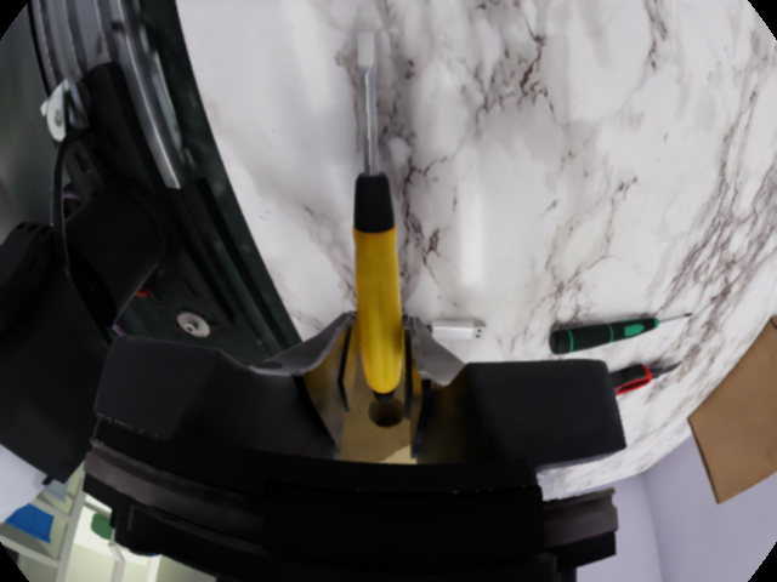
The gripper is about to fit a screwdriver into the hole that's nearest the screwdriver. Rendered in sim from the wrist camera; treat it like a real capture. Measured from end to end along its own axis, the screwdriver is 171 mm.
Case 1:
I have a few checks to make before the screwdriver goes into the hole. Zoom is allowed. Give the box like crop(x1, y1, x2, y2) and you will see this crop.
crop(270, 280, 460, 470)
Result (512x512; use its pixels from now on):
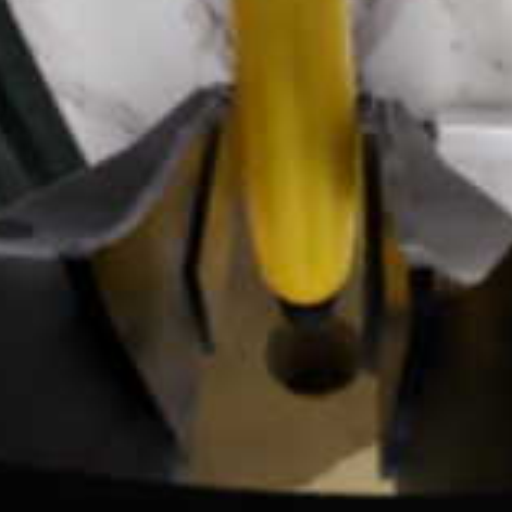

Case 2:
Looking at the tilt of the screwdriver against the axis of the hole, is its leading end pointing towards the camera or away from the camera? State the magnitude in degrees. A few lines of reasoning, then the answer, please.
If it were straight, the screwdriver would be seen about 30° from end-on
It's seen about 36° from end-on
Its rear end leans 36 - 30 = 6° away from the camera, so its leading end points towards the camera
=> Towards, 6°

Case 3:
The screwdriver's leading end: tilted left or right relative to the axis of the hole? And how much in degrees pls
Left, 2°

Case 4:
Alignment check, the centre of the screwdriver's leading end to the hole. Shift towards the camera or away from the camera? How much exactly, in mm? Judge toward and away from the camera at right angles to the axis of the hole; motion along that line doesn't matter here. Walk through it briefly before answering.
Leading end at (308, 314), hole at (314, 351)
Gap along the axis ≈ 17.0 mm
Pushed straight in, it lands at (313, 350)
Its miss has a component of 1.0 px away from the camera
Scale that way ≈ 3.81 px/mm
Offset = 1.0 / 3.81 = 0.3 mm
=> Towards, 0.3 mm

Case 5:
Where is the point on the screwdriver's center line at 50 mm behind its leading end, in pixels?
(297, 142)

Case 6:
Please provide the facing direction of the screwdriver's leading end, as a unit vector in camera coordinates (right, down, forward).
[0.03, 0.82, 0.57]

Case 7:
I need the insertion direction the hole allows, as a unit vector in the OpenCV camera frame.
[0.06, 0.75, 0.66]

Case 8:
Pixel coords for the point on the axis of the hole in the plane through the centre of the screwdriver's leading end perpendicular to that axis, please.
(309, 315)
